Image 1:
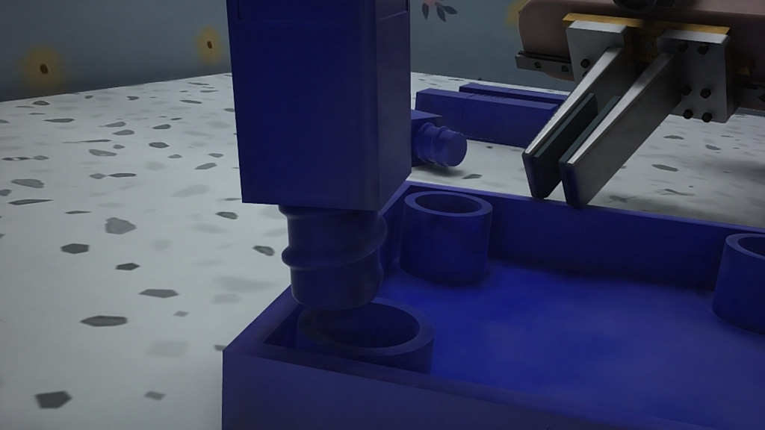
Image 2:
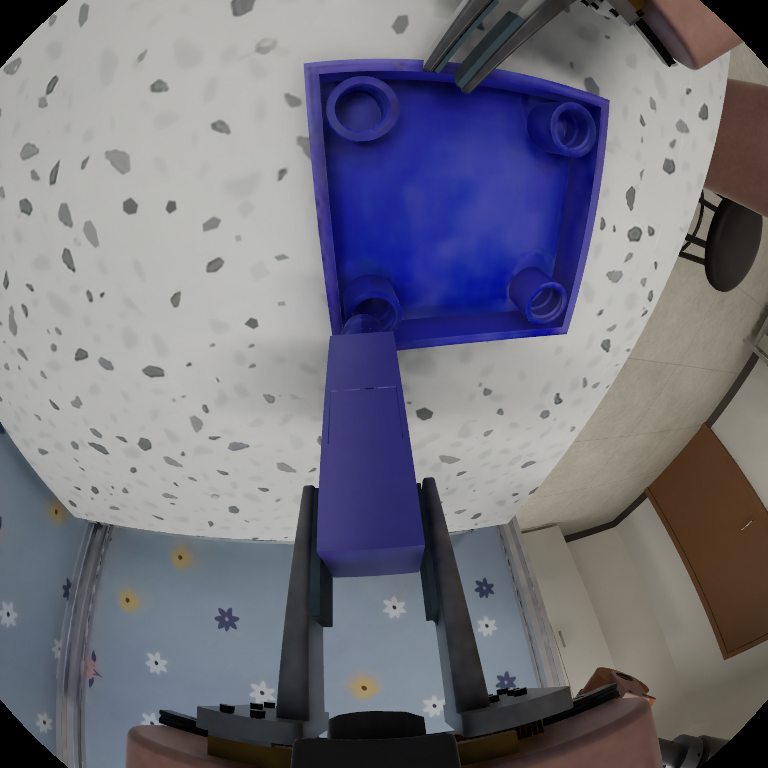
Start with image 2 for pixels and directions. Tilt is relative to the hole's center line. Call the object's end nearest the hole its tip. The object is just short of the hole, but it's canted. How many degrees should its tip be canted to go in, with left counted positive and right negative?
+5°
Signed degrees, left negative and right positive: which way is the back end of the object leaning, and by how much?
-5°
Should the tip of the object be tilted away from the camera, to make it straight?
Yes
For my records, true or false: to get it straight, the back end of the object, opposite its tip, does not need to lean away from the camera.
True
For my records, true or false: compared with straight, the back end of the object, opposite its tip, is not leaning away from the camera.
False
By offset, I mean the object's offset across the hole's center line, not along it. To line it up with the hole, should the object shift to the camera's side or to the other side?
the camera's side
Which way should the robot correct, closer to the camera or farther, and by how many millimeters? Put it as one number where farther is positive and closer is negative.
-1.4 mm
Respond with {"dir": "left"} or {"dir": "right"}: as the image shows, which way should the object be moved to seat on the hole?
{"dir": "right"}
